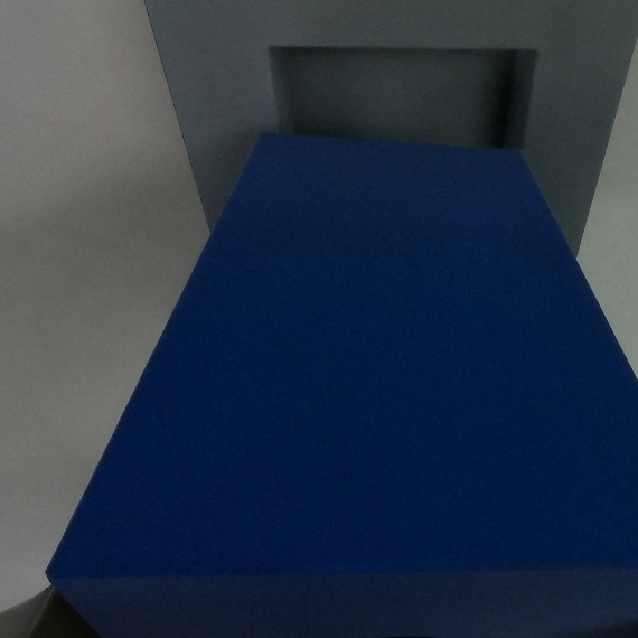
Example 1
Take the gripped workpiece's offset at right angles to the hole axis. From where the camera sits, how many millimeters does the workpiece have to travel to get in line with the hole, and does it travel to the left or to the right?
4.4 mm, to the right
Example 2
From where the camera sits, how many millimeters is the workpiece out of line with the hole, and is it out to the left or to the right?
4.4 mm, to the left
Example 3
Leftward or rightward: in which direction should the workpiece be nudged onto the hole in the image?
Rightward
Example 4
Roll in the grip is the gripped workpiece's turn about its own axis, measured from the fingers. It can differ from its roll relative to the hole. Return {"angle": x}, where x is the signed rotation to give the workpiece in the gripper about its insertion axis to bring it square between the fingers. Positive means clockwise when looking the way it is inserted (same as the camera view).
{"angle": -2}
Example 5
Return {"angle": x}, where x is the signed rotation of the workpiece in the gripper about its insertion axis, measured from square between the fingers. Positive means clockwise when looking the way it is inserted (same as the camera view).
{"angle": 2}
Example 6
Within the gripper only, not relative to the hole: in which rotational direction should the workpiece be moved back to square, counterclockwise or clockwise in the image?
Counterclockwise
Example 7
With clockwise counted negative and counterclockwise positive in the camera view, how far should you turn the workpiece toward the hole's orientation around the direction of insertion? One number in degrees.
+4°
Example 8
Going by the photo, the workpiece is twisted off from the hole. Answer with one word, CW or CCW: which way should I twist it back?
CCW
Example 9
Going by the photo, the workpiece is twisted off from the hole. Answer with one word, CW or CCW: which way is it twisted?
CW
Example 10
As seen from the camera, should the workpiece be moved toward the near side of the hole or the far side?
near
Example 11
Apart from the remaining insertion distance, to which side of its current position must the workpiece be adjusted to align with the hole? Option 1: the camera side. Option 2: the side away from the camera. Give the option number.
1
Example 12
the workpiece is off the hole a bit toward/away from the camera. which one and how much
away, 5.8 mm
